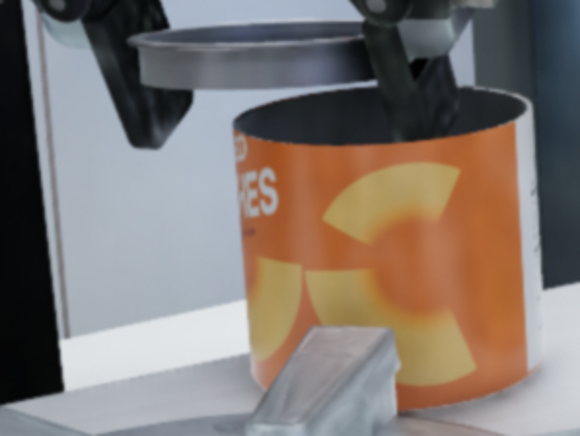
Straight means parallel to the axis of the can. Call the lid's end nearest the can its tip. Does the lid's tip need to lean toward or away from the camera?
It needs to lean away from the camera.
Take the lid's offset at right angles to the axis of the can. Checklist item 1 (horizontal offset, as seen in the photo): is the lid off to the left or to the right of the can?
Left
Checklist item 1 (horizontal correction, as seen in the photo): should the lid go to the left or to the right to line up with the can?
Right
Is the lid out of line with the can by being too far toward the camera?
No
